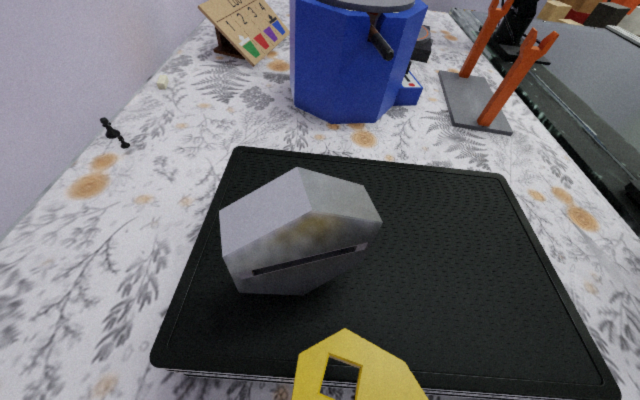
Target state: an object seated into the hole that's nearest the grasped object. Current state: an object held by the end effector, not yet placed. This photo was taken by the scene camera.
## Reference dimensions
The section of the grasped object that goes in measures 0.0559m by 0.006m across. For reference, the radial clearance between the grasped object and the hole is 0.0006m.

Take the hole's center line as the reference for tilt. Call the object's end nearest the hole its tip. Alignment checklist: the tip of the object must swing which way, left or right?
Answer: right

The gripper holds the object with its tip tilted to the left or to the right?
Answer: The tip is tilted to the left.

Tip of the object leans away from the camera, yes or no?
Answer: Yes

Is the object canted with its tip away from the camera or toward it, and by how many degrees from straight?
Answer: Tip away from the camera, 3°

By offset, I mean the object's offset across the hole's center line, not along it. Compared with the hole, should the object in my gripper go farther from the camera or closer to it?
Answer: It should go closer to the camera.

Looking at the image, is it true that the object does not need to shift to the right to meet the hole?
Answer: No

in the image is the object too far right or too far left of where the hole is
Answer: too far left
